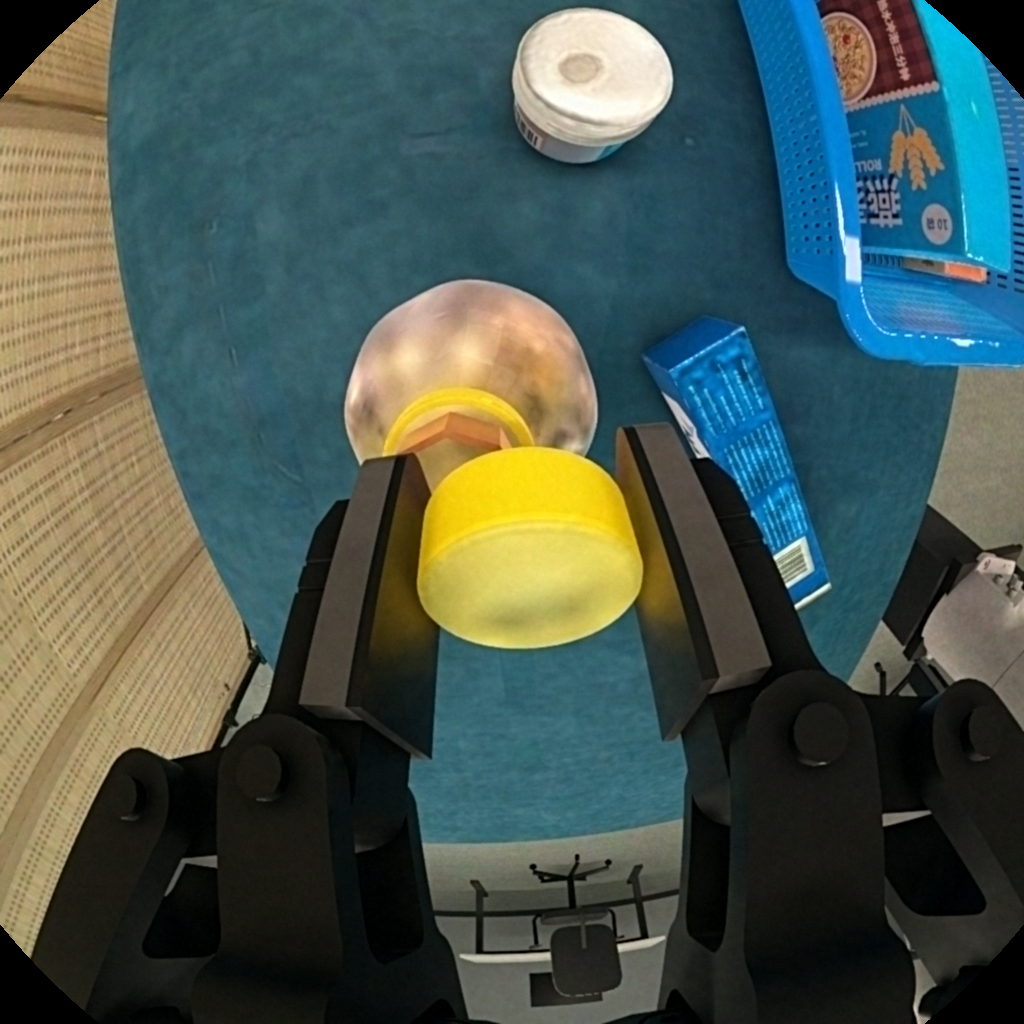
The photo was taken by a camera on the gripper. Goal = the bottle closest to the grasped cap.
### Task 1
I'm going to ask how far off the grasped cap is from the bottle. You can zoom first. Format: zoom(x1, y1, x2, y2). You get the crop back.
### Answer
zoom(320, 350, 790, 820)
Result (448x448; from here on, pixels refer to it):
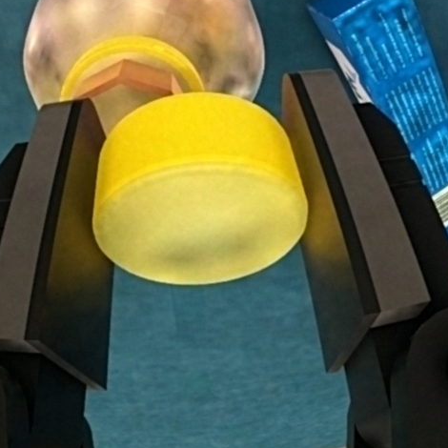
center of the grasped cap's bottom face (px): [195, 163]
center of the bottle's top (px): [127, 140]
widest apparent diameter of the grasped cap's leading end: 190 px
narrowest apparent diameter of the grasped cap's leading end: 130 px
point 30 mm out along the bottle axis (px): [107, 257]
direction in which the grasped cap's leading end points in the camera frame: [-0.05, -0.72, 0.69]
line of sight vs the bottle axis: 28 deg
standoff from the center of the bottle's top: 11 mm
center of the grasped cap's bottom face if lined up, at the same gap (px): [121, 172]
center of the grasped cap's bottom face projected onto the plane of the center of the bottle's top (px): [192, 132]
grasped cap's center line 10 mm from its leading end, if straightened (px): [199, 201]
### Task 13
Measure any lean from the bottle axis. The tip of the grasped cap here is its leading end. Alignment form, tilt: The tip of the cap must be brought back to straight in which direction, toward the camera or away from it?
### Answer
The tip must be brought back 16° away from the camera.
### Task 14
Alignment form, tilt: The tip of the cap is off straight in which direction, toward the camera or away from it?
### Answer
The tip is off straight by 16° toward the camera.
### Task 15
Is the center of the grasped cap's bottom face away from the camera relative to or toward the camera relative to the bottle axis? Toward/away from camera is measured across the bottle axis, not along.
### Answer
toward
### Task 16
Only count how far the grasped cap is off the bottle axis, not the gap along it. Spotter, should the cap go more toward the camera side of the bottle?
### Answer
No
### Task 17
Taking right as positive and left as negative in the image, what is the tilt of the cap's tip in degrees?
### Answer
-2°
